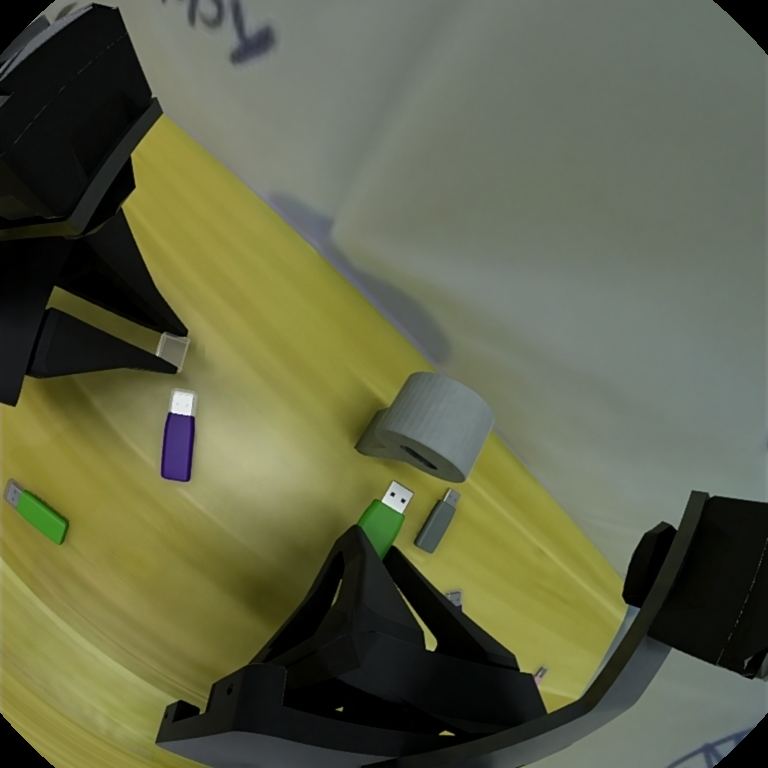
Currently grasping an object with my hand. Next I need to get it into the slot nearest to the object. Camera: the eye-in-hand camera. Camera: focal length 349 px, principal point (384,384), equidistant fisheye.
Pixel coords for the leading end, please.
(402,486)
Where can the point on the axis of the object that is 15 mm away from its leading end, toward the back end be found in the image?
(386,514)
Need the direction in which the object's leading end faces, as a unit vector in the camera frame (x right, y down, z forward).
[0.51, -0.78, 0.37]
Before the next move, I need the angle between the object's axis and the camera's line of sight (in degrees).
80.8
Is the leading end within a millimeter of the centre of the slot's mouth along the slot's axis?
No
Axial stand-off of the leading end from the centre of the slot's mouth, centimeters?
1.43 cm
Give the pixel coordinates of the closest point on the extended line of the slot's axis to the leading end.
(403,484)
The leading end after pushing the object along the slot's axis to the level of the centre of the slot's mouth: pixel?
(418,459)
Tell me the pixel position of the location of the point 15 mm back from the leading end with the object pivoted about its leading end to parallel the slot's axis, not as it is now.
(386,514)
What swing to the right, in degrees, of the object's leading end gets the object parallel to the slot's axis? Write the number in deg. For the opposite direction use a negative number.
0.0
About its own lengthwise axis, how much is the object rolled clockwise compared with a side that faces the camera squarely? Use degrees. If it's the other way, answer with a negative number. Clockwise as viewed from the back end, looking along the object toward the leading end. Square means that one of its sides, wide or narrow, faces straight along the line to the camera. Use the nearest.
+18.1
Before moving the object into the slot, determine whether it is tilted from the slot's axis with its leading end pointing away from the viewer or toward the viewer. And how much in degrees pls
1.0° away
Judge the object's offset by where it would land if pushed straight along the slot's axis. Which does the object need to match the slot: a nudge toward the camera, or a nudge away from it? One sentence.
It needs a nudge toward the camera.
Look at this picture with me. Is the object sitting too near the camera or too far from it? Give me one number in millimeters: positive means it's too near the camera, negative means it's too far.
-4.7 mm
